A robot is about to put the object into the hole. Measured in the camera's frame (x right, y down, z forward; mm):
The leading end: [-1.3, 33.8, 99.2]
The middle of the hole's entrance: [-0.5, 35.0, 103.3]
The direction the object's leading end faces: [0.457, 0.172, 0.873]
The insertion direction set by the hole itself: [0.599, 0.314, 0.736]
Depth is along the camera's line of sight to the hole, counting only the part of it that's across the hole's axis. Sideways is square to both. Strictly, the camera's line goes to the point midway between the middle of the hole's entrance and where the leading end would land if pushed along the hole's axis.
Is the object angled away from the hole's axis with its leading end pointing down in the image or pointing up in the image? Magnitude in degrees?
Up, 9 degrees
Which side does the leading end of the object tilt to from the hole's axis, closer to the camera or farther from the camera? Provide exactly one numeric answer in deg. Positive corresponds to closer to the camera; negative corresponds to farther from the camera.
-10
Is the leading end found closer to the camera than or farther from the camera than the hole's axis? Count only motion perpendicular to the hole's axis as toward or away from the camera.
Closer
